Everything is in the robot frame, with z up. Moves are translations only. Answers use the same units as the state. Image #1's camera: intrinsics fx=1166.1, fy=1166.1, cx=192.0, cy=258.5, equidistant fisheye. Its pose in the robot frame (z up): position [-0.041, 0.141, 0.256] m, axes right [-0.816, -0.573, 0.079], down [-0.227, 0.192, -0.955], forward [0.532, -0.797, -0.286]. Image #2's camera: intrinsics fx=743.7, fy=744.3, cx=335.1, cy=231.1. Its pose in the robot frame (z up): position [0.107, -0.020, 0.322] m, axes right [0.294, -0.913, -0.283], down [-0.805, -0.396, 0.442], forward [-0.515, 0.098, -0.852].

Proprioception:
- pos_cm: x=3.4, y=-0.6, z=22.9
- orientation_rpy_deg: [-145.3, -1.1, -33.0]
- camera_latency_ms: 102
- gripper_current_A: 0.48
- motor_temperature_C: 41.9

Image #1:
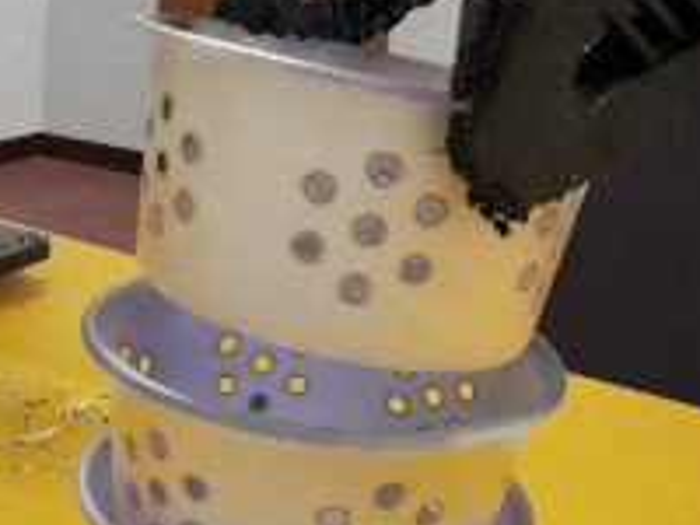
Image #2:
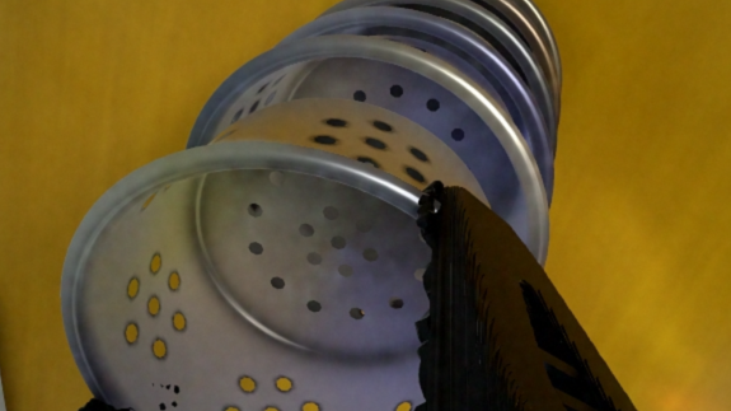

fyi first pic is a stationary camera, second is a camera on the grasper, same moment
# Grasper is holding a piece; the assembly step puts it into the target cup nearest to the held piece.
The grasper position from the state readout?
x=3.4, y=-0.6, z=22.9
